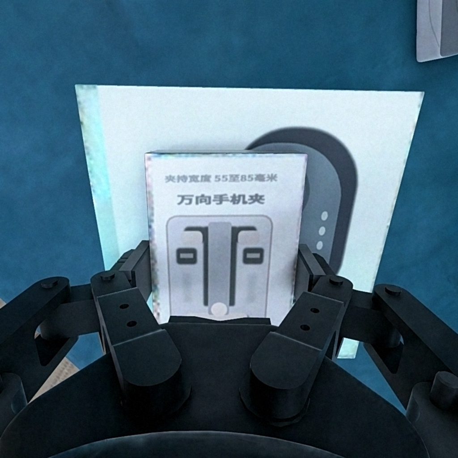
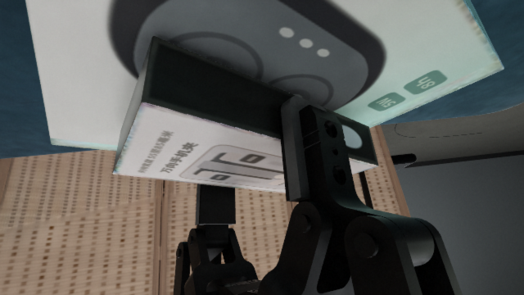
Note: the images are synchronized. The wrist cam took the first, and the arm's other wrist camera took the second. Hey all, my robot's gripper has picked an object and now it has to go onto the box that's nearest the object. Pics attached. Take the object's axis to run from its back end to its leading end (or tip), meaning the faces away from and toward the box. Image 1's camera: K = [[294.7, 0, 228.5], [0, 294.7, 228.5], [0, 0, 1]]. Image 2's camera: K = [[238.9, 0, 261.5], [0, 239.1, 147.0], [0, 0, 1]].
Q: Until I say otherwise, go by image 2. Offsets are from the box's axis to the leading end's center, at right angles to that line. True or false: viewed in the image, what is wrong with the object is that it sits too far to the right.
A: False

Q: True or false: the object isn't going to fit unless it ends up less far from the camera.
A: True

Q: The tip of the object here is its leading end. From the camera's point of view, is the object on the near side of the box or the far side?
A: The far side.

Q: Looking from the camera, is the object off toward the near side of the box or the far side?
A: Far side

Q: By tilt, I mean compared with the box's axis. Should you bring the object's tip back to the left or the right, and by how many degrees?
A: The left, 3°

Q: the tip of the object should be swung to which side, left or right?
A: left

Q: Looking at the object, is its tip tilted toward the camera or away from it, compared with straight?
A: away
